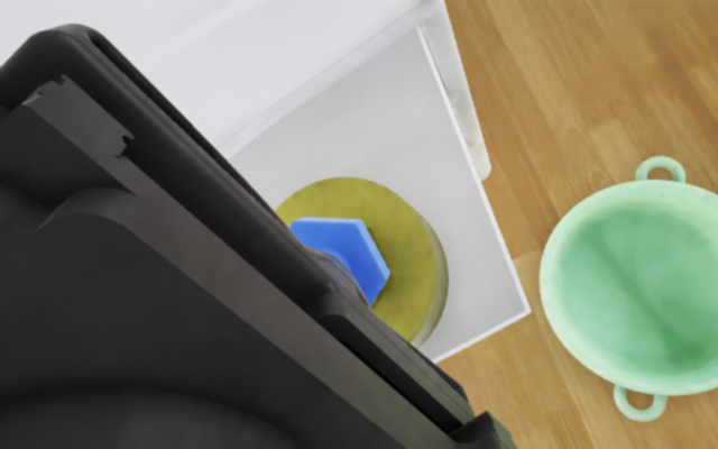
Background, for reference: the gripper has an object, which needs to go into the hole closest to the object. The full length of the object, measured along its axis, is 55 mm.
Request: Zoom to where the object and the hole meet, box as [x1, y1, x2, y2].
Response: [240, 170, 510, 440]
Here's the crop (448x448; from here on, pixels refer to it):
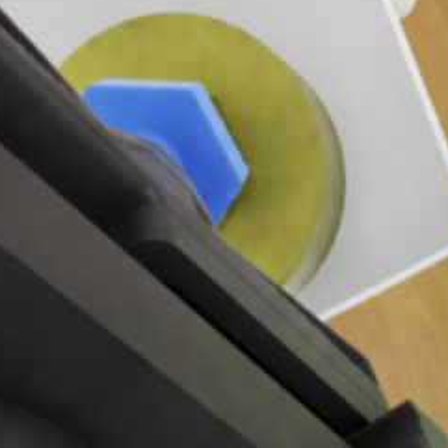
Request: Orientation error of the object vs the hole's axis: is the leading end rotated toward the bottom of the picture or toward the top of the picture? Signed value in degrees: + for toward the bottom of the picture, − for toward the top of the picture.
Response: -14
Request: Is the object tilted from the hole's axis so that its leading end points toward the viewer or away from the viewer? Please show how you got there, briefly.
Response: Leading end at x=151, y=165
10 mm back along its center line: x=141, y=174
If it were straight, that would be at x=134, y=161
The difference has a component of 8.3 px toward the viewer
At about 3.86 px/mm, that's 8.3 / 3.86 = 2.2 mm
Its back end leans asin(2.2 / 10) = 13° that way, so its leading end points away from the viewer
So: Away
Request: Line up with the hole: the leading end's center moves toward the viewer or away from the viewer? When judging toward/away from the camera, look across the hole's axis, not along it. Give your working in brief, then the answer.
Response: Leading end at x=151, y=165, hole at x=157, y=172
Gap along the axis ≈ 19.3 mm
Pushed straight in, it lands at x=178, y=171
Its miss has a component of 20.2 px toward the viewer
Scale that way ≈ 3.41 px/mm
Offset = 20.2 / 3.41 = 5.9 mm
So: Away
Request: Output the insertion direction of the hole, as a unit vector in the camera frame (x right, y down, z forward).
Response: [0.34, 0.17, 0.93]
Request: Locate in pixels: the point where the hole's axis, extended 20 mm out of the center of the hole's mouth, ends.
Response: x=127, y=166
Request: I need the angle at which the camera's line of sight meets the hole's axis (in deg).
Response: 23
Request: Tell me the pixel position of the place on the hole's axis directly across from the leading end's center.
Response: x=128, y=166
